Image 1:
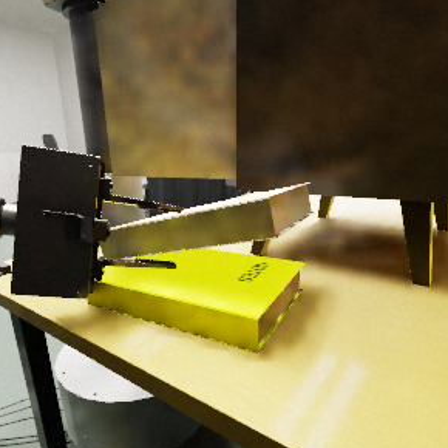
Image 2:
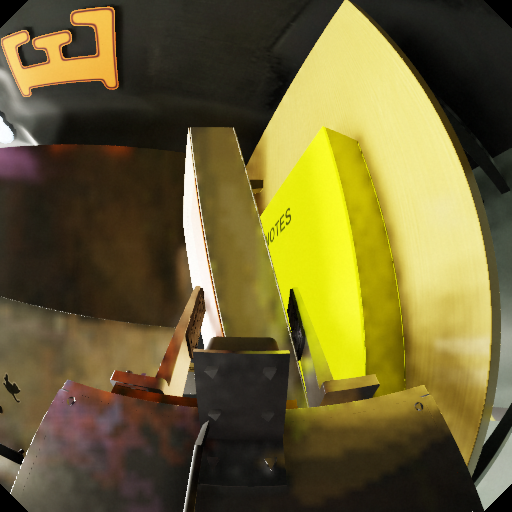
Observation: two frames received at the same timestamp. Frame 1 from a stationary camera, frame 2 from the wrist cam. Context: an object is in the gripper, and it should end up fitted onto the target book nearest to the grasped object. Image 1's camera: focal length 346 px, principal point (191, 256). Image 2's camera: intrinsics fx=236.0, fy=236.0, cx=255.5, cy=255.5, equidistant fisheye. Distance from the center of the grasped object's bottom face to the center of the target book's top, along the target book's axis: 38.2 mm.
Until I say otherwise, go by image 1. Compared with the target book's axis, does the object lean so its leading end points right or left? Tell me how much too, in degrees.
11° right

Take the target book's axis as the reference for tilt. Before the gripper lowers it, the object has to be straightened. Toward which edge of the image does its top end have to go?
Right

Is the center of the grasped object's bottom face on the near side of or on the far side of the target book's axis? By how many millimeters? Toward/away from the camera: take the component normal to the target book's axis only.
21.9 mm to the far side

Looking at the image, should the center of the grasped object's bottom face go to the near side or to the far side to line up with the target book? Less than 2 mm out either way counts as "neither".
Near side

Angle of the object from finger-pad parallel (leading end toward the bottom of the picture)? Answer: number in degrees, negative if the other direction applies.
70

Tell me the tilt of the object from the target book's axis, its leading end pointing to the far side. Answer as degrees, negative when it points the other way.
-9

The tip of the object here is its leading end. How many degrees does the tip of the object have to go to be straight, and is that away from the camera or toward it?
9°, away from the camera

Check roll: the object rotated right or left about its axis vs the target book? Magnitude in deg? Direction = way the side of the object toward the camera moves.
0°

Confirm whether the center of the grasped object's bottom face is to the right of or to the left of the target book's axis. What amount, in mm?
20.7 mm right

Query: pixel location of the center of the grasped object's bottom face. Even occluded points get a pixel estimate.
(210, 236)

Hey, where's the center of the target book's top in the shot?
(196, 269)

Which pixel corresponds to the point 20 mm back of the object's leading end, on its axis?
(207, 222)

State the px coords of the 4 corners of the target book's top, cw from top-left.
(83, 276), (161, 242), (305, 262), (258, 318)

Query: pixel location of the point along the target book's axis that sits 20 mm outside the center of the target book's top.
(195, 255)

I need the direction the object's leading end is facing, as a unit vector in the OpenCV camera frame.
[0.22, 0.96, 0.16]

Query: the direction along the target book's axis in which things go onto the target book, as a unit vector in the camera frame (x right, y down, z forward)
[0.04, 0.95, 0.32]

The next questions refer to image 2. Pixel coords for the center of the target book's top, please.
(290, 287)

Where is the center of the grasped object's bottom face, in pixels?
(240, 284)

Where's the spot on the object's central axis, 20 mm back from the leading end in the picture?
(220, 287)

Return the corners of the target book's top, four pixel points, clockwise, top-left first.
(322, 125), (360, 453), (259, 401), (258, 218)

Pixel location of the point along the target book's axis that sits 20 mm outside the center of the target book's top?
(269, 285)

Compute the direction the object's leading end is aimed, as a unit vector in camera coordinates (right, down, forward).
[0.93, -0.12, 0.34]

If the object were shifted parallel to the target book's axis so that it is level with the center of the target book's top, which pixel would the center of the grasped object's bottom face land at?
(277, 287)

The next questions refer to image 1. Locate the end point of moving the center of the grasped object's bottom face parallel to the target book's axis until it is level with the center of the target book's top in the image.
(211, 263)

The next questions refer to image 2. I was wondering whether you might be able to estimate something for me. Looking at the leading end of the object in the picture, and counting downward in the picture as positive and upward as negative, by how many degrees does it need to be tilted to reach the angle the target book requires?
+14°
